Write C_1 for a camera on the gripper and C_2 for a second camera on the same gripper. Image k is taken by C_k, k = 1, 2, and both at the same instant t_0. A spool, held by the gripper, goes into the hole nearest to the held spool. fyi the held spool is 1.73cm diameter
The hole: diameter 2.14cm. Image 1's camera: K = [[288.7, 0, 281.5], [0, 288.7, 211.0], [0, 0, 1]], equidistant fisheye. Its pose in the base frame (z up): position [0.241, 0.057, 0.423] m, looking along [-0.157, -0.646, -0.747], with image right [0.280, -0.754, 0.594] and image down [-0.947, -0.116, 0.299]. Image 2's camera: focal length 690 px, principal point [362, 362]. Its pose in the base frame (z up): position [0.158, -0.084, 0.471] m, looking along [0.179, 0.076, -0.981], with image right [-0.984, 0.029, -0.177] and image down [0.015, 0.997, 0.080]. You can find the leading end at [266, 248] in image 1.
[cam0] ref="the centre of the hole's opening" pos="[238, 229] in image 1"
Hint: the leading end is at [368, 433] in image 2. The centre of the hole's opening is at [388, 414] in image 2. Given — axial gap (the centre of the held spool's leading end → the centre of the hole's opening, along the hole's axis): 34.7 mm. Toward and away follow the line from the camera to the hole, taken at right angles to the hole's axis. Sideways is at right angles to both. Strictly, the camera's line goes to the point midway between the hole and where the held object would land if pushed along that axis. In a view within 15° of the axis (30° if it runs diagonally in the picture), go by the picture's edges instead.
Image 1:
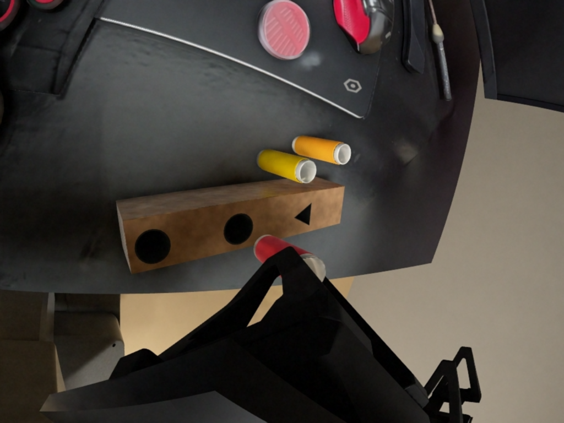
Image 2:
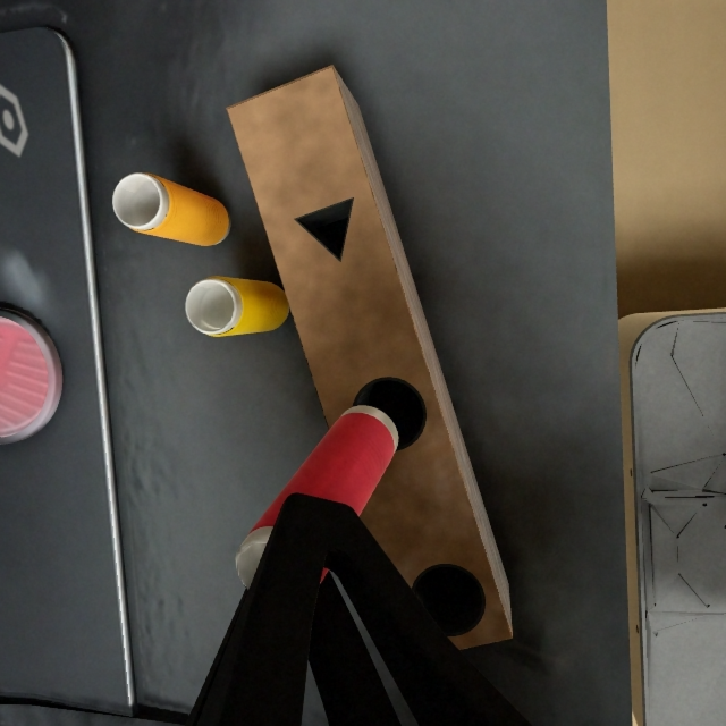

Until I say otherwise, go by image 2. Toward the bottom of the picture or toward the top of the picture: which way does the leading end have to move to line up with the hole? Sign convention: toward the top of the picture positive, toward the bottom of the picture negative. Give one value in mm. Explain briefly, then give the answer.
Leading end at [368, 433], hole at [388, 414]
Gap along the axis ≈ 34.7 mm
Pushed straight in, it lands at [387, 413]
Its miss has a component of 0.9 px toward the top of the picture
Scale that way ≈ 3.16 px/mm
Offset = 0.9 / 3.16 = 0.3 mm
So: -0.3

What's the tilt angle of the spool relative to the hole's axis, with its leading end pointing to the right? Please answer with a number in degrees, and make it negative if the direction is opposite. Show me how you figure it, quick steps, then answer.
Leading end at [368, 433]
20 mm back along its center line: [341, 473]
If it were straight, that would be at [353, 448]
The difference has a component of 13.4 px to the left
At about 4.14 px/mm, that's 13.4 / 4.14 = 3.2 mm
Its rear end leans asin(3.2 / 20) = 9° that way, so its leading end points to the right
So: +9

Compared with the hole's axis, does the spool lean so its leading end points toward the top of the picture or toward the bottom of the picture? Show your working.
Leading end at [368, 433]
20 mm back along its center line: [341, 473]
If it were straight, that would be at [353, 448]
The difference has a component of 26.3 px toward the bottom of the picture
At about 4.16 px/mm, that's 26.3 / 4.16 = 6.3 mm
Its rear end leans asin(6.3 / 20) = 18° that way, so its leading end points toward the top of the picture
So: Up
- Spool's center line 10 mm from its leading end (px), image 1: [272, 251]
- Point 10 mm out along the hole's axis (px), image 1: [245, 234]
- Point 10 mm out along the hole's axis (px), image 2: [384, 419]
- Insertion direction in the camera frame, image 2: [0.18, -0.08, 0.98]
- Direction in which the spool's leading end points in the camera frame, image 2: [0.32, -0.39, 0.86]
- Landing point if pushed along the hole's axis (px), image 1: [239, 228]

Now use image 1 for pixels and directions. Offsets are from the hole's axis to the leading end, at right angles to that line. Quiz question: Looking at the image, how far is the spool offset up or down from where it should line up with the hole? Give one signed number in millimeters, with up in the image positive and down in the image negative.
+0.6 mm

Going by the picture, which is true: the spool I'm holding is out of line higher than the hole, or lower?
higher
